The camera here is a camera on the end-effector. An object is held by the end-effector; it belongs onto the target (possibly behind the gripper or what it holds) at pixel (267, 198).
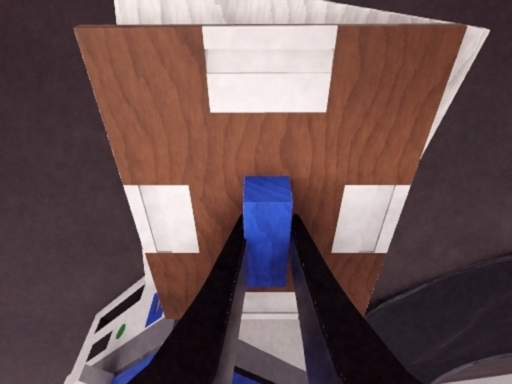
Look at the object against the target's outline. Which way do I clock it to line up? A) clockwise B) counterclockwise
A
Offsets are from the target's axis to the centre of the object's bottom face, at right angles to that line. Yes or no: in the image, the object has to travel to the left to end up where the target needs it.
No
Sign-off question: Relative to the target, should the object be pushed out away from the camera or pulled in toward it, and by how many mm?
In toward the camera, 6.2 mm
